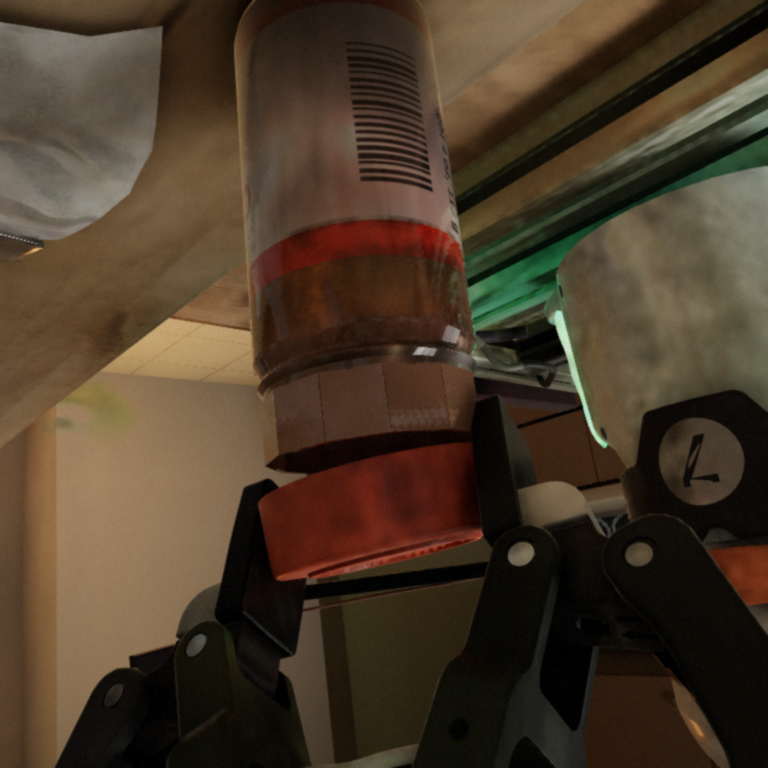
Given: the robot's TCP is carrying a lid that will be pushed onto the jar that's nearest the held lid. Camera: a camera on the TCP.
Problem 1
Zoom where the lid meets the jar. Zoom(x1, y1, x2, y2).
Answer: zoom(120, 290, 560, 730)
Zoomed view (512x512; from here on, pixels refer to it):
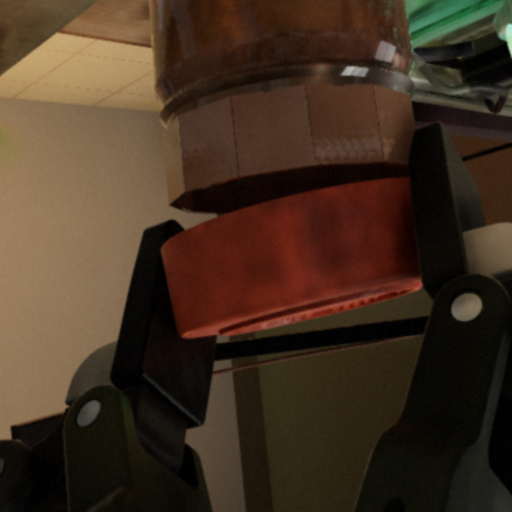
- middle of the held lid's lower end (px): x=301, y=219
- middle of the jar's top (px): x=298, y=191
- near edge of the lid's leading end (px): x=297, y=193
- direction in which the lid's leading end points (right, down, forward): [-0.23, -0.93, 0.28]
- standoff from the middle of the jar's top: 5.0 mm
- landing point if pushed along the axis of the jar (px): x=298, y=194
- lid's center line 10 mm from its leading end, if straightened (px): x=308, y=269
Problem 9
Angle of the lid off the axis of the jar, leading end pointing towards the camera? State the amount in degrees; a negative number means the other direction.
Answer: -2
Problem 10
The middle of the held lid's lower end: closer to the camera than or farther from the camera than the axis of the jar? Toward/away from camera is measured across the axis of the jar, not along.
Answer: farther
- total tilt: 6°
